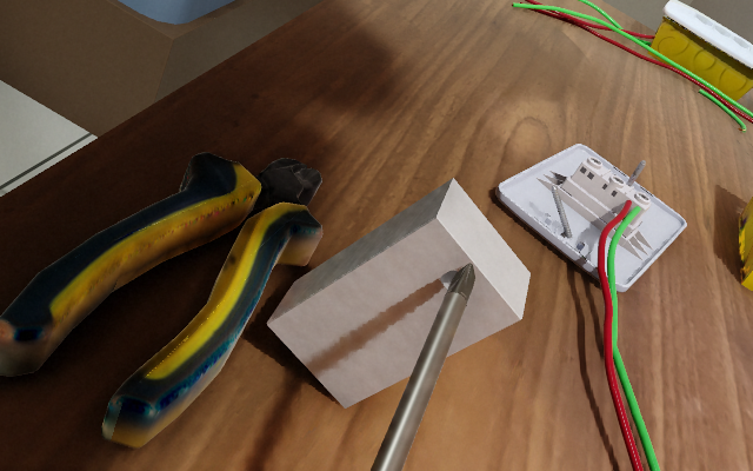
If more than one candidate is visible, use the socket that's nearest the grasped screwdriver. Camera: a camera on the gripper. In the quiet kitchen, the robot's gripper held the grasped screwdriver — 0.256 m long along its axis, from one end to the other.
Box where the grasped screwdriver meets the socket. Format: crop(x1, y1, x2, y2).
crop(380, 210, 540, 370)
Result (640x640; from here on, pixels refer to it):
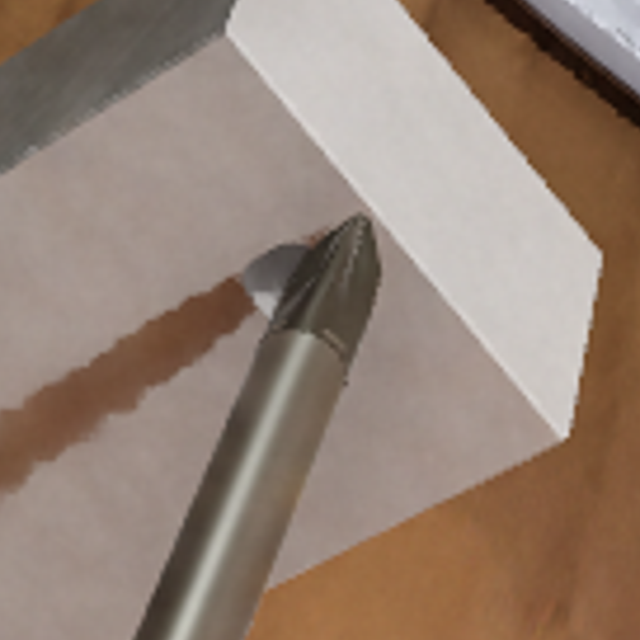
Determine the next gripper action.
Tilt the grasped screwdriver's rear end 3 deg right and 10 deg toward the camera, pivoting on its leading end. Move the grasped screwdriver 3.0 mm left and 7.6 mm away from the camera. Then guide it straight in.
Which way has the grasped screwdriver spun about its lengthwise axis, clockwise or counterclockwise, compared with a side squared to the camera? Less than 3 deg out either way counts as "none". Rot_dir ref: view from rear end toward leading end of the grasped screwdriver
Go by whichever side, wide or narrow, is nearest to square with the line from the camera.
clockwise
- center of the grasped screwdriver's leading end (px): (362, 217)
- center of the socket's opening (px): (292, 285)
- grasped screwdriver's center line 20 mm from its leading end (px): (278, 419)
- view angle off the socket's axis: 34 deg
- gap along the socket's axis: 1.0 mm
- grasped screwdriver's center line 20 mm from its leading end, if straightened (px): (308, 386)
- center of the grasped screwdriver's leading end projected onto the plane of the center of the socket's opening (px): (364, 209)
